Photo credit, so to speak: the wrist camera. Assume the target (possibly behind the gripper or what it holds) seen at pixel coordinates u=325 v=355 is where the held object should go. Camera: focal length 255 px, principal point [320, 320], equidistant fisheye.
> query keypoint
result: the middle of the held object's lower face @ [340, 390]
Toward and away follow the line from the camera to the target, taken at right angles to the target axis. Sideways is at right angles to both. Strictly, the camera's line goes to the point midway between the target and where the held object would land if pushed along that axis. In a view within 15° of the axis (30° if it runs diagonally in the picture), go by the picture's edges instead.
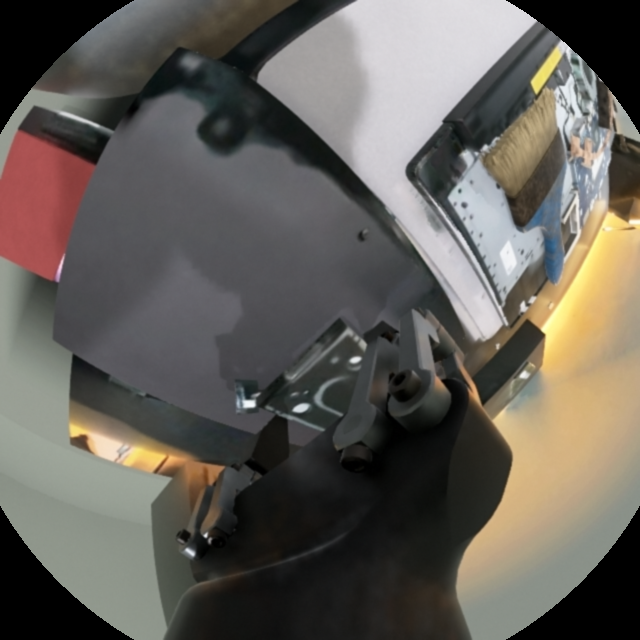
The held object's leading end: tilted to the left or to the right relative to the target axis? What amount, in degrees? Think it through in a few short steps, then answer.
Leading end at [340, 390]
10 mm back along its center line: [346, 399]
If it were straight, that would be at [345, 400]
The difference has a component of 0.6 px to the right
At about 1.5 px/mm, that's 0.6 / 1.5 = 0.4 mm
Its rear end leans asin(0.4 / 10) = 2° that way, so its leading end points to the left
Final answer: 2 degrees left

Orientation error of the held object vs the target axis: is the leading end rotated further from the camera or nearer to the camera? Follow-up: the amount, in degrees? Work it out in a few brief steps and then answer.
If it were straight, the held object would be seen about 55° from end-on
It's seen about 50° from end-on
Its rear end leans 55 - 50 = 5° nearer to the camera, so its leading end points further from the camera
Final answer: 5 degrees further

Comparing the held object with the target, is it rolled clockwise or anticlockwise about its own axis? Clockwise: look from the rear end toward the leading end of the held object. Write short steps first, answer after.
Across its leading end, its midline runs from [304, 420] to [378, 355]
Matched to the target, that would run from [305, 421] to [377, 354]
So it's rolled about 2° clockwise
Final answer: clockwise

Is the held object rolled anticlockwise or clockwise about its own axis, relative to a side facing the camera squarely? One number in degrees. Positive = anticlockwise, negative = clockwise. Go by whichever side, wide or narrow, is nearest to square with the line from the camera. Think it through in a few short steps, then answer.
Across its leading end, its midline runs from [304, 420] to [378, 355]
Square to the camera, that would run from [296, 414] to [383, 364]
So it's rolled about 18° anticlockwise
Final answer: 18

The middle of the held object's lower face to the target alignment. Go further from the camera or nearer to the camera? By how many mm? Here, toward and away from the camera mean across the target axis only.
31.5 mm nearer
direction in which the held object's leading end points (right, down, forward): [-0.33, -0.46, 0.83]
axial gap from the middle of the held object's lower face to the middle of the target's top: 6.5 mm
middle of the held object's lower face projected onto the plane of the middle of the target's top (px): [337, 383]
